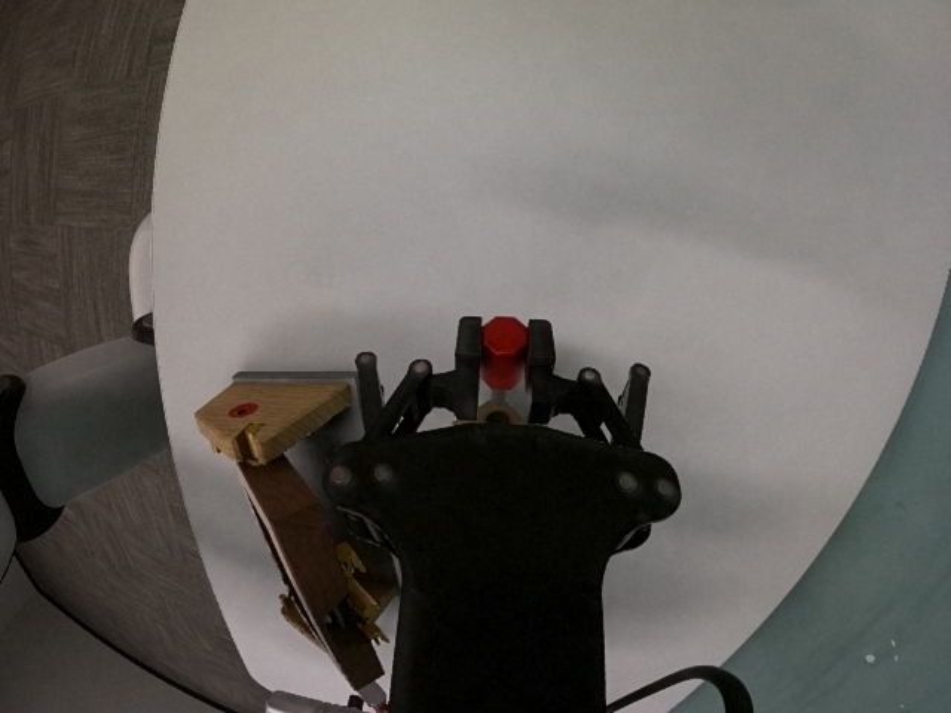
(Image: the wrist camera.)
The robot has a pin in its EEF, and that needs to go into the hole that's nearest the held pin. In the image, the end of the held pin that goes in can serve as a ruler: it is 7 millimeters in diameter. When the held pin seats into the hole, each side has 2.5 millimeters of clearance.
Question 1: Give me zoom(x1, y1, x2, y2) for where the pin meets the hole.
zoom(450, 330, 600, 480)
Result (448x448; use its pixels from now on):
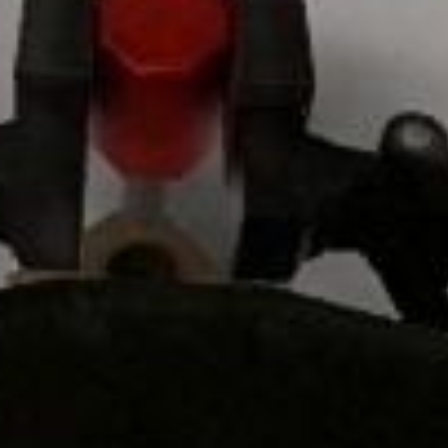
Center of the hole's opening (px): (141, 272)
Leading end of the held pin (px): (143, 211)
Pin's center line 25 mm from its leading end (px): (151, 135)
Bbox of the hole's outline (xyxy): [104, 243, 178, 302]
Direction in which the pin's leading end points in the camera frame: [0.00, 0.49, 0.87]
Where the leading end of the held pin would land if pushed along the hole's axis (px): (147, 296)

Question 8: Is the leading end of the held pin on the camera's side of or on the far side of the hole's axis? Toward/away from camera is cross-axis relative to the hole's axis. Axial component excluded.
Camera's side

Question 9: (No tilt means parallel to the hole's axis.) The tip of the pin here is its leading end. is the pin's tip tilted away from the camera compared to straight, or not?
yes

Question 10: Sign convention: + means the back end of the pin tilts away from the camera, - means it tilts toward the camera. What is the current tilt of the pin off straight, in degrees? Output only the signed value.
-14.9

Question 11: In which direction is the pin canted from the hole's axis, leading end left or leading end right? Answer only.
Left

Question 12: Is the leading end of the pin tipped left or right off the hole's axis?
Left
